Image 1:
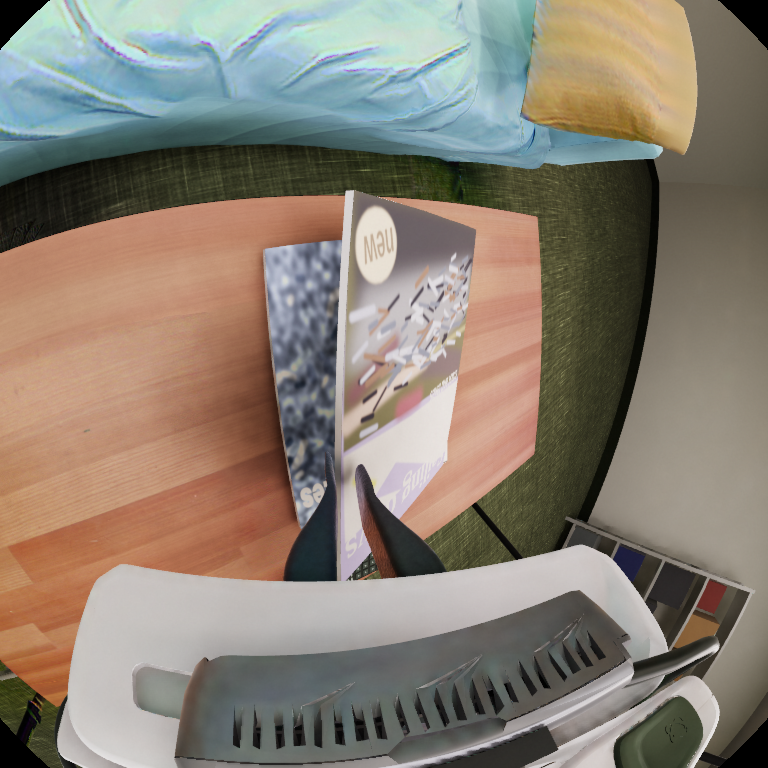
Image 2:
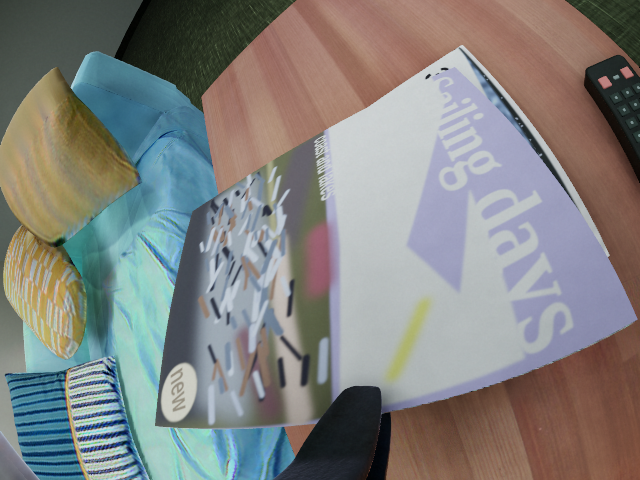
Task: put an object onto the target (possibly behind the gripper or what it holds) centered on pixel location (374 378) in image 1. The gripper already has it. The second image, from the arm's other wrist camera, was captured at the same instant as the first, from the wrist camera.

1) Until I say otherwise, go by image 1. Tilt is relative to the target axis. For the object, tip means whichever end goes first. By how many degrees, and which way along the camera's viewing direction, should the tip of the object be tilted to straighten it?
23° away from the camera

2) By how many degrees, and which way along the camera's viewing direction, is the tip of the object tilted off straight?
23° toward the camera

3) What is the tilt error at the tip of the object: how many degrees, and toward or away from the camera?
23° toward the camera

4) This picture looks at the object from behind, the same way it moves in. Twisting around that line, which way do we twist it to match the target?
Counterclockwise.

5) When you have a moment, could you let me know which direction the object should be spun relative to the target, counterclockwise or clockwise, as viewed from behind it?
Counterclockwise

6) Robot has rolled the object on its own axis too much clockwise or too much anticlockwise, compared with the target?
clockwise

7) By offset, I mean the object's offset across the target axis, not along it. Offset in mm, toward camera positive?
20.6 mm

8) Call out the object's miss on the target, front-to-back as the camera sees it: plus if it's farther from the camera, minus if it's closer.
-20.6 mm

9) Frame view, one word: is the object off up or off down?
up
